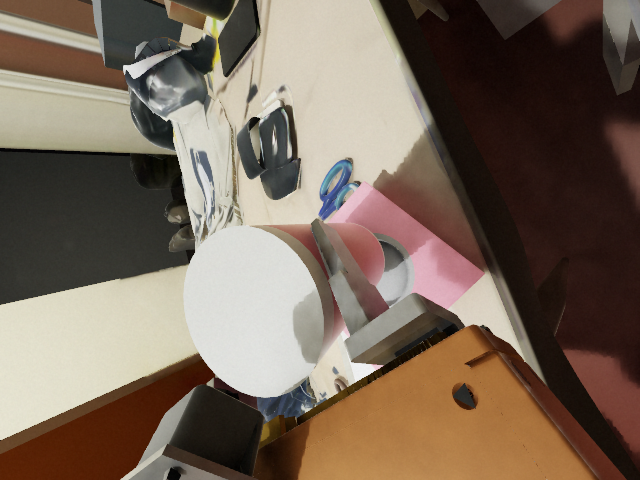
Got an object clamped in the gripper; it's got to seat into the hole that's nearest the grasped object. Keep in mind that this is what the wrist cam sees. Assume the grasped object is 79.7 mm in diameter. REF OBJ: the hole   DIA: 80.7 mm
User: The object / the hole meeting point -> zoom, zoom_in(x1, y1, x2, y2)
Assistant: zoom_in(200, 90, 470, 360)
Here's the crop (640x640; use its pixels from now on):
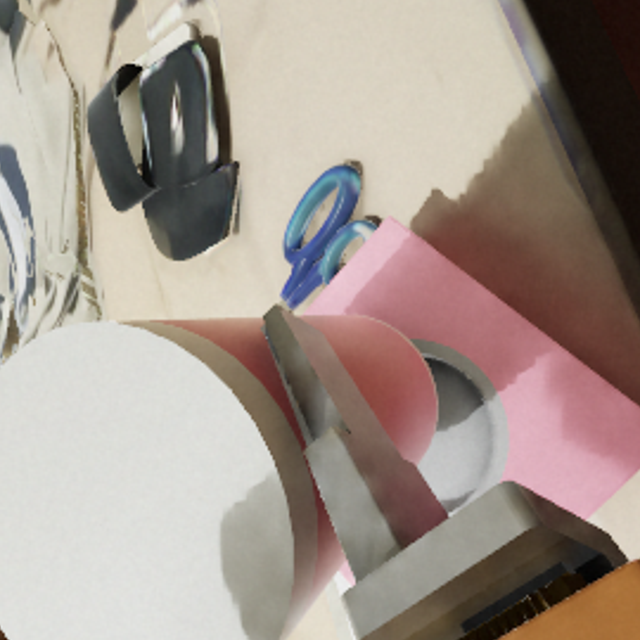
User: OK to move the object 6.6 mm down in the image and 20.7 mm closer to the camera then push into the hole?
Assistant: No. Swing the object's rear end 14° up in the image and 5° farther from the camera, pivoting on its leading end. Then make that move, and slide it straight in.
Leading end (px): (346, 403)
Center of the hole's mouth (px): (404, 434)
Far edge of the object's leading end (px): (266, 383)
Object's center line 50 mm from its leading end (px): (306, 424)
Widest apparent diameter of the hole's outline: 172 px
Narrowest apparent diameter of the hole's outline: 167 px
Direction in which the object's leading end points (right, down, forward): [0.39, -0.07, 0.92]
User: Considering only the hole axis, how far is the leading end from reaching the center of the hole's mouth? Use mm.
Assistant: Hard to tell when looking along the axis: about 24 to 54 mm. A look from the side would help.
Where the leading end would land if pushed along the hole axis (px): (367, 410)
